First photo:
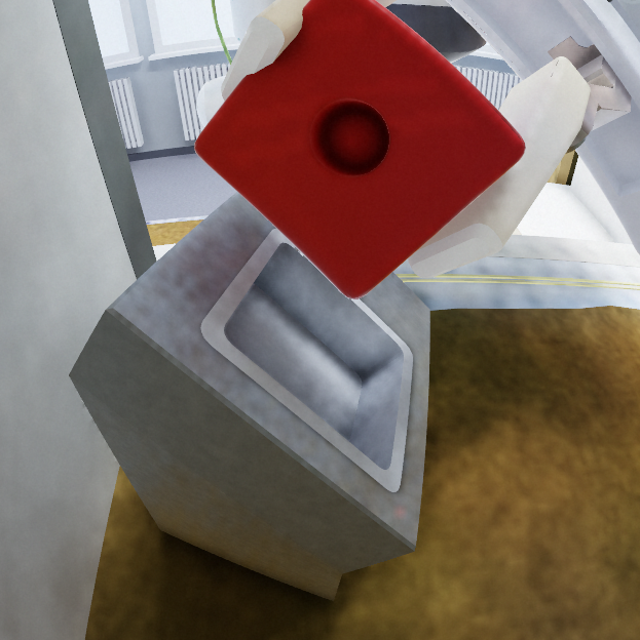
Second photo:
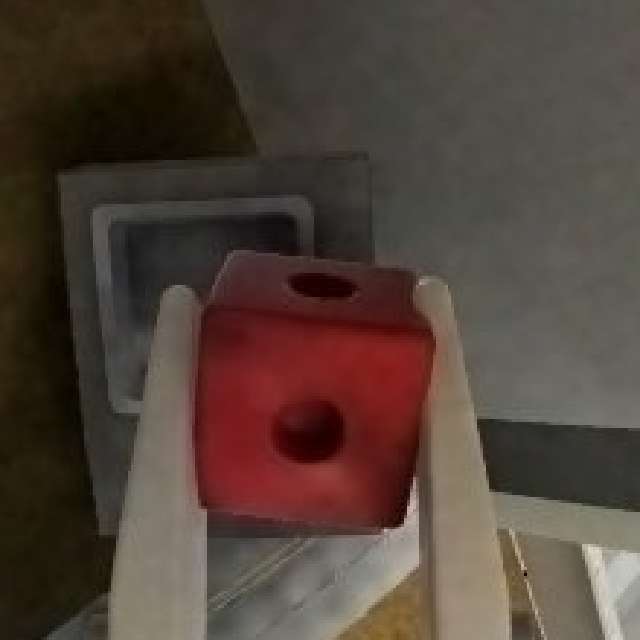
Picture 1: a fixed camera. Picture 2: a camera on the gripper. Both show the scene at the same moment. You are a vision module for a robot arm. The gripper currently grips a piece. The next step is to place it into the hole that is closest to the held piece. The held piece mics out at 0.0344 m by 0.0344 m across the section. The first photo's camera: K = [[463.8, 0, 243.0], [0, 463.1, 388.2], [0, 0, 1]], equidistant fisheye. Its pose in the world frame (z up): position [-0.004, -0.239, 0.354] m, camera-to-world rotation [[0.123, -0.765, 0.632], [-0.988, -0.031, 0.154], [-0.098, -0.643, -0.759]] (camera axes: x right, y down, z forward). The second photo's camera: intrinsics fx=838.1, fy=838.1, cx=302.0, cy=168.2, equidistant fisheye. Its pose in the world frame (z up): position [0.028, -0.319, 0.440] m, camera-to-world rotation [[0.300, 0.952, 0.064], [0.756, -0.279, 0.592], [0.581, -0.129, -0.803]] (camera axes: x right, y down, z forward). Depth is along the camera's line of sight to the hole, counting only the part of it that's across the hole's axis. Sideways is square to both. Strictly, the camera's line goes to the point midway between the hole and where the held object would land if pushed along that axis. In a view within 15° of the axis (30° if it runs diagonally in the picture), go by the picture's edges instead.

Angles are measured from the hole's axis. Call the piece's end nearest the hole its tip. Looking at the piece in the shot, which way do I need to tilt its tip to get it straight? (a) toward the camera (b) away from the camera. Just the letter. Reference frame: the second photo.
b
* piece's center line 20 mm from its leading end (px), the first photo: (378, 127)
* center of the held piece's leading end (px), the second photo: (313, 344)
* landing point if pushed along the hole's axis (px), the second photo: (315, 324)
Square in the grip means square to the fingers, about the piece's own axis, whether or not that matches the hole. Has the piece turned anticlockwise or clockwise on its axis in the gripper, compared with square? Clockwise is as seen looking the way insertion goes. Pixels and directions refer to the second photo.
clockwise
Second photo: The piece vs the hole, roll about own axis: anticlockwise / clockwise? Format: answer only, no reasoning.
clockwise
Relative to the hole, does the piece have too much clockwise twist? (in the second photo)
Yes.
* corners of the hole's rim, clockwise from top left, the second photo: (106, 220), (296, 211), (306, 397), (123, 400)
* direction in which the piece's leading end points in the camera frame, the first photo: [-0.59, 0.53, 0.61]
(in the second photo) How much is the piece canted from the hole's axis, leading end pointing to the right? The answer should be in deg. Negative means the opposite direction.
-2
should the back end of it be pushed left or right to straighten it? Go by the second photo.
left
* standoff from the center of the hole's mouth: 14.6 mm
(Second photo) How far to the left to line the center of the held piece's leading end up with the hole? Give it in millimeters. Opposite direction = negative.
+21.8
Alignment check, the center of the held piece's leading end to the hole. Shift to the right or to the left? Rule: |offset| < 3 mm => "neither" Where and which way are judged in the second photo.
left
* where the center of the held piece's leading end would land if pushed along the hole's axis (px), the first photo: (252, 260)
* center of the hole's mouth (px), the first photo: (332, 343)
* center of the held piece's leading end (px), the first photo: (299, 208)
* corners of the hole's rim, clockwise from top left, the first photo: (283, 239), (404, 350), (389, 475), (218, 333)
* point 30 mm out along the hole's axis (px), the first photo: (452, 247)
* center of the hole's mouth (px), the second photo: (206, 310)
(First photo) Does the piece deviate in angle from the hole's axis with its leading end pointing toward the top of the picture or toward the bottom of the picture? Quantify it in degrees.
down, 1 deg
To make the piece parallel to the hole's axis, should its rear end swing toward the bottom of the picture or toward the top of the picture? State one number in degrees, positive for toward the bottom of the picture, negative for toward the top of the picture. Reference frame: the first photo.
+1
